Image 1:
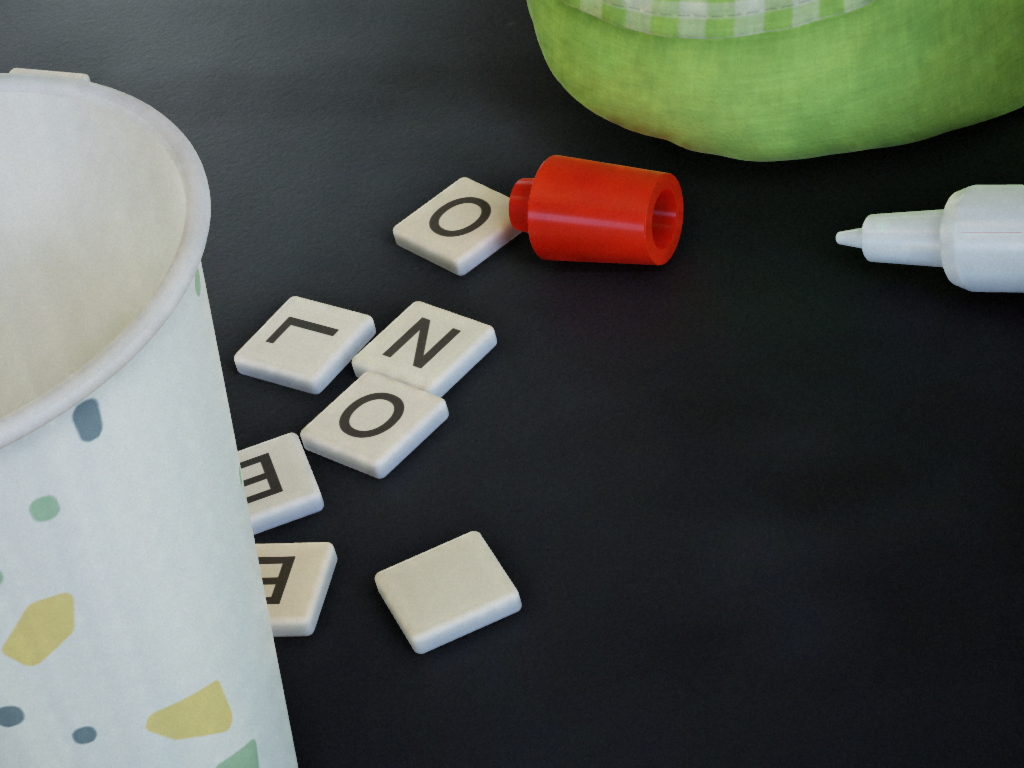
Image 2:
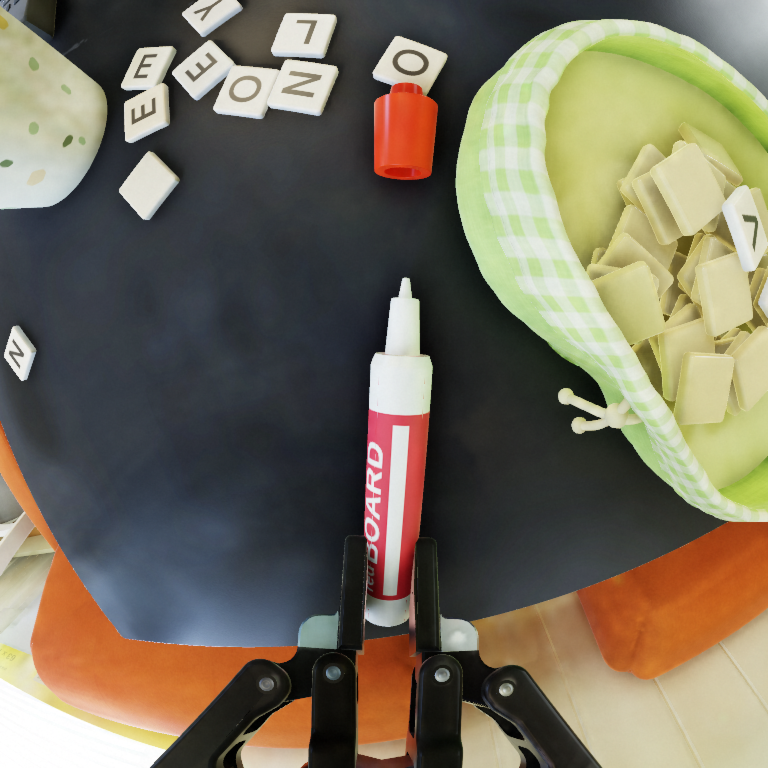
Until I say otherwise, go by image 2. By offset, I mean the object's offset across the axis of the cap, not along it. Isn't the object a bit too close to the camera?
No
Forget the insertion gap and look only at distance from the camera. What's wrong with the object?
Too far from the camera.
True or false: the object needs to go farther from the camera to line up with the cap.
False
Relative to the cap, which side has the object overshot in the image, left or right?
Right
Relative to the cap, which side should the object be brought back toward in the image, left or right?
Left
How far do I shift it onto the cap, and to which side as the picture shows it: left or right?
2 mm to the left
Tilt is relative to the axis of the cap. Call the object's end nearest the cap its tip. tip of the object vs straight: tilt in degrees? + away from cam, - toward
+7°
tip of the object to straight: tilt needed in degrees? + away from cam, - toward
-7°
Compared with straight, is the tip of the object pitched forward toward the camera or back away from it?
The tip is pitched back away from the camera.
